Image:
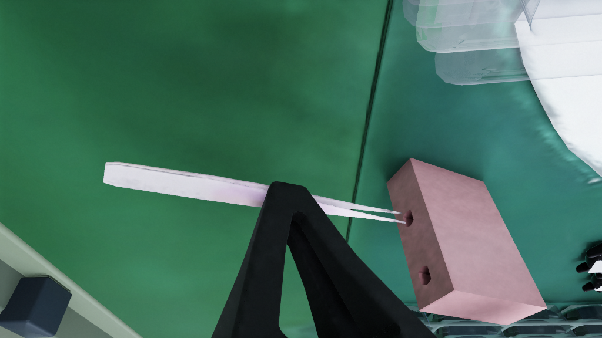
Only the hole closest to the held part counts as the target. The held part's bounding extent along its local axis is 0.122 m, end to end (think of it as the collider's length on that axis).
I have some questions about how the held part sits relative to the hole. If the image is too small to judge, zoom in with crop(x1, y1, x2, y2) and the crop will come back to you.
crop(340, 170, 440, 270)
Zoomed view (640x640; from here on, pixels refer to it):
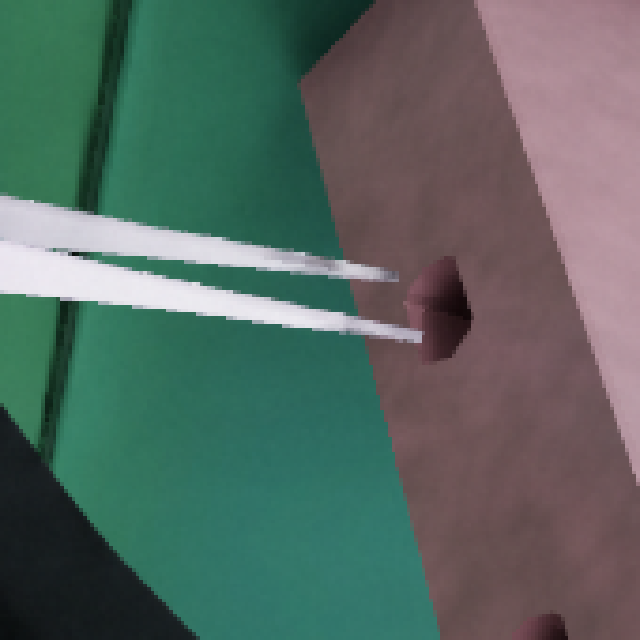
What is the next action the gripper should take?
Swing the held part's rear end 4.7° up in the image and 5.4° away from the camera, pivoting on its leading end. Then slide it straight in.
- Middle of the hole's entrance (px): x=437, y=311
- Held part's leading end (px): x=406, y=305
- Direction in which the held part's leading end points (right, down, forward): [0.89, 0.18, 0.41]
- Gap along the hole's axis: 2.2 mm
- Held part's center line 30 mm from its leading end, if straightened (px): x=42, y=210
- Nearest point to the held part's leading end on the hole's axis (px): x=412, y=304
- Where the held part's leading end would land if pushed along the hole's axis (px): x=432, y=312
